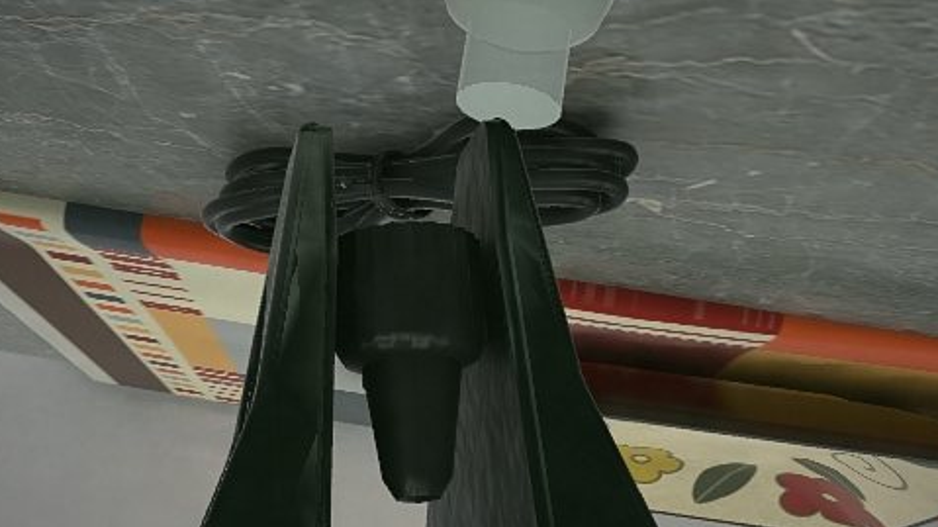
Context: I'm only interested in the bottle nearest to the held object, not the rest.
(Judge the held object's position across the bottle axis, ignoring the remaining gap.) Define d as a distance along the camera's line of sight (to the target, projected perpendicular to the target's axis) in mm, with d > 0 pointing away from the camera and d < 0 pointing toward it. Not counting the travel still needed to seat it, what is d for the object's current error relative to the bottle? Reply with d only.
-2.9
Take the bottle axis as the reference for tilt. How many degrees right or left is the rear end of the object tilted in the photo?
12° right.
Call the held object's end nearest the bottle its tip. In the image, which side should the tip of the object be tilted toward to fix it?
Right
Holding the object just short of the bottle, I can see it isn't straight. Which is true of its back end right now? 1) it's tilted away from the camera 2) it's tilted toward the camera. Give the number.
2
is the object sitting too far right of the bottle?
no
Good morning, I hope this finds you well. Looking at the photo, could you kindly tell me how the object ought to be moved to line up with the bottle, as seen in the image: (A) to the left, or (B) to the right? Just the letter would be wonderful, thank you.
B
